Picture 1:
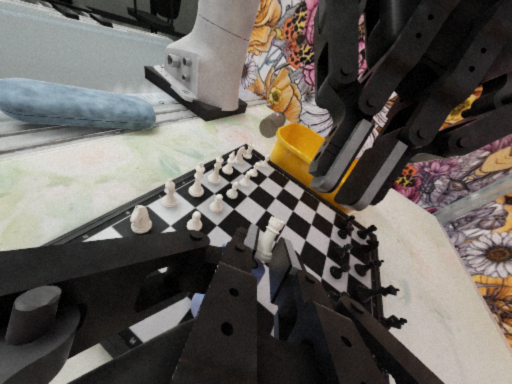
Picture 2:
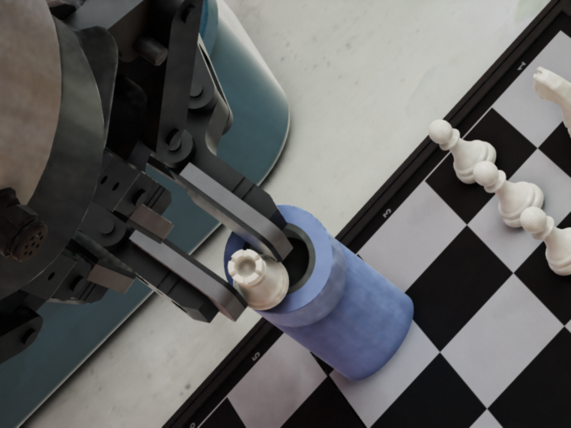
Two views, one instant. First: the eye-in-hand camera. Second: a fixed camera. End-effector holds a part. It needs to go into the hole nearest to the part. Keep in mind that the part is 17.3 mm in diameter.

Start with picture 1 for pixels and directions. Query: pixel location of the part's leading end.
(259, 255)

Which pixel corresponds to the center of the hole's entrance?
(243, 257)

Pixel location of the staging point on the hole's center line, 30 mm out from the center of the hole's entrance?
(264, 219)

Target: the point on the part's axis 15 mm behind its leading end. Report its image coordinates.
(269, 236)

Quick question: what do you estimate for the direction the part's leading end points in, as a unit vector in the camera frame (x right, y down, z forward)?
[-0.47, 0.88, 0.00]

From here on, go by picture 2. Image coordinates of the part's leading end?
(261, 283)

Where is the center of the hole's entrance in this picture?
(278, 258)

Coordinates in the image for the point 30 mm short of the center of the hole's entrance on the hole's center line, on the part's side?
(260, 242)

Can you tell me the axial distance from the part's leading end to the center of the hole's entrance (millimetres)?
5.9

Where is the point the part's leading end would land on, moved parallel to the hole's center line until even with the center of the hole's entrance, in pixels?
(265, 285)

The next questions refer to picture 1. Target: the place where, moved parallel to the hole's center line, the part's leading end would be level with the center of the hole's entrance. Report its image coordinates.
(255, 262)

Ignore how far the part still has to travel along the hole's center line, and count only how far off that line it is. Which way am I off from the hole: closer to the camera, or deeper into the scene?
Deeper into the scene.

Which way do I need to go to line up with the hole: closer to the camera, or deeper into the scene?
Closer to the camera.

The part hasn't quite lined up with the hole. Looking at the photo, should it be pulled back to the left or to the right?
It should be pulled back to the left.
